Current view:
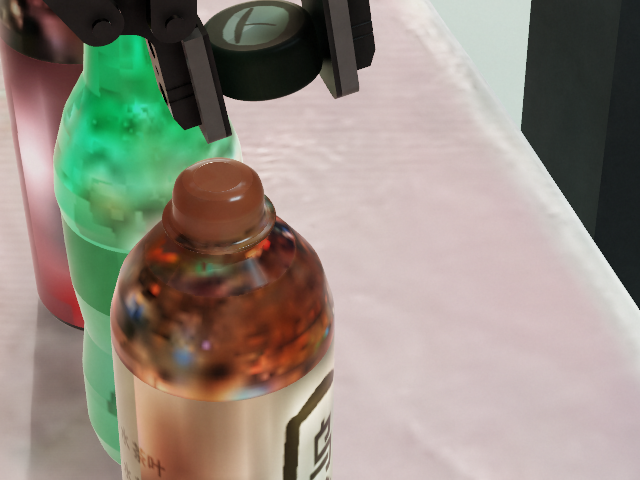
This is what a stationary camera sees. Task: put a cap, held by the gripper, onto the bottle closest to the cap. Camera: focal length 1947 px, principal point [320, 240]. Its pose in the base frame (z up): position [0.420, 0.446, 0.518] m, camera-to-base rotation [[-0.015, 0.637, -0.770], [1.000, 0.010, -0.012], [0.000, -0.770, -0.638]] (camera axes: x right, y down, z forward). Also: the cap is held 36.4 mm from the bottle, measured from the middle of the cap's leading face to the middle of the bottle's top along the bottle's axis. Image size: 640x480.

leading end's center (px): [267, 73]
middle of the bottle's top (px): [217, 176]
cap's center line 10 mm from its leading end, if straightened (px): [266, 42]
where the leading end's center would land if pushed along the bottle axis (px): [269, 180]
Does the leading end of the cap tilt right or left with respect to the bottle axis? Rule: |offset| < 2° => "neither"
right
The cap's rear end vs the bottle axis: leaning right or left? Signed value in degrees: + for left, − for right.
10
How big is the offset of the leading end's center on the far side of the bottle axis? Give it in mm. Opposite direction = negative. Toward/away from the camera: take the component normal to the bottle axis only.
-2.5
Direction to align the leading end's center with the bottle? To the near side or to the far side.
far side
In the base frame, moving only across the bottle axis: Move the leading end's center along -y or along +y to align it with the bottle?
-y
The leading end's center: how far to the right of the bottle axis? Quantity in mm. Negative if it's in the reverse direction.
14.6
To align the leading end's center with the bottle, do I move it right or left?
left
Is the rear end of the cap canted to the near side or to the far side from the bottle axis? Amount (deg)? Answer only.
2° to the far side
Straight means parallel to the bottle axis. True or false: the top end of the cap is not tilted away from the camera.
False
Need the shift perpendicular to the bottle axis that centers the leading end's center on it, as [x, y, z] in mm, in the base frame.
[-1.6, -14.8, 0.0]
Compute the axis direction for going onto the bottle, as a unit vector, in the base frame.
[0.00, 0.00, -1.00]
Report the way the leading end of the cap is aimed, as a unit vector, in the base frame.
[0.03, 0.17, -0.99]
